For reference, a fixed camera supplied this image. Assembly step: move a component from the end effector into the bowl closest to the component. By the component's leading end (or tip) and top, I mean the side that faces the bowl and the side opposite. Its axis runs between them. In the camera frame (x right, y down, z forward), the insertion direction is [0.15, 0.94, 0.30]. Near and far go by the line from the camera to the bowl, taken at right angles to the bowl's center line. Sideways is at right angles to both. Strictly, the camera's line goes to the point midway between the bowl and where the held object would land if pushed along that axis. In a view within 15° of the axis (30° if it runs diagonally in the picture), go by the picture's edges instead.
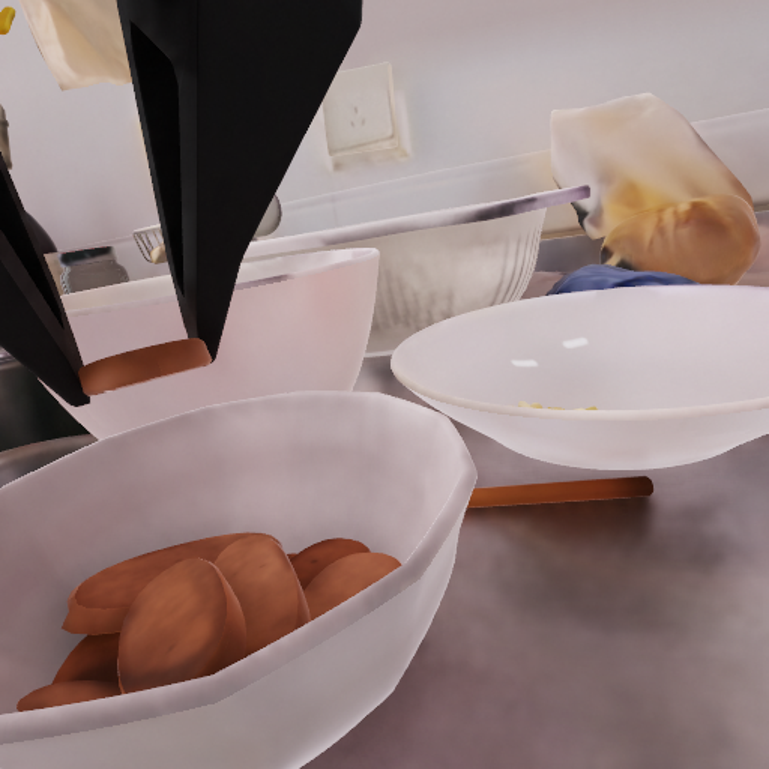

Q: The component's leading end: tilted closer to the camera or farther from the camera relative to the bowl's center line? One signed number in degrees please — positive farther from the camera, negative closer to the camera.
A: -12
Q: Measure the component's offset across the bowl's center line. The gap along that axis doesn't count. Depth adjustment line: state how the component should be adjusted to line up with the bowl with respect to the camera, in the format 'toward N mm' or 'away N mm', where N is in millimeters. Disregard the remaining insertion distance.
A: toward 4.0 mm
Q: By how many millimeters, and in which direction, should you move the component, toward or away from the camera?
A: 4.0 mm toward the camera
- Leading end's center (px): (148, 380)
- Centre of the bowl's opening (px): (208, 480)
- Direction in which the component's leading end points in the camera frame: [0.25, 0.96, 0.12]
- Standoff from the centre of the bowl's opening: 24.0 mm
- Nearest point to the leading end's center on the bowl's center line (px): (178, 377)
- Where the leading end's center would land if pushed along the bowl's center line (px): (179, 482)
